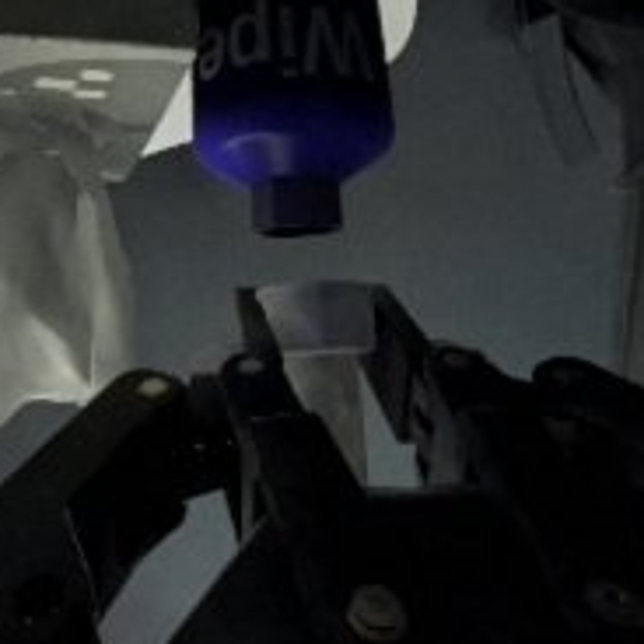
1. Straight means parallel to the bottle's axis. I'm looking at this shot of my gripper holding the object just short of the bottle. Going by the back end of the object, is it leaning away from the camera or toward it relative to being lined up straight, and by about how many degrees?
Toward the camera, 5°
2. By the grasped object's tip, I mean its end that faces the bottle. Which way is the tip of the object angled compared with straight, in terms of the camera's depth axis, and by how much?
Away from the camera, 5°
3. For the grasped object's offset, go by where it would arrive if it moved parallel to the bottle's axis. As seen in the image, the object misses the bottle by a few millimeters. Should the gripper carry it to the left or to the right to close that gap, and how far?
To the left, 2.7 mm
